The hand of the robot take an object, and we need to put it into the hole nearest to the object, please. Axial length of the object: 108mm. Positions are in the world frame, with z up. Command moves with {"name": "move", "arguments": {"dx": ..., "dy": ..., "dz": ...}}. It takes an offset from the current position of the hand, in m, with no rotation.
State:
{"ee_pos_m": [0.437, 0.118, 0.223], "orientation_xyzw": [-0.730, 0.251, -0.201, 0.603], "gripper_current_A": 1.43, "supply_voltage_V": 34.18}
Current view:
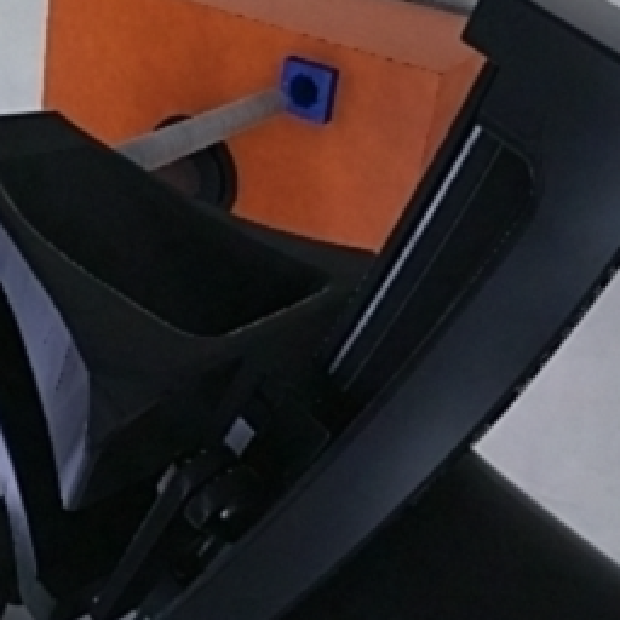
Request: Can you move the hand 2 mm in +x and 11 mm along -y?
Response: {"name": "move", "arguments": {"dx": 0.002, "dy": -0.011, "dz": 0.000}}

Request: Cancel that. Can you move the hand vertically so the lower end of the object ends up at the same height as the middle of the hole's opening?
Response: {"name": "move", "arguments": {"dx": 0.000, "dy": 0.000, "dz": -0.010}}
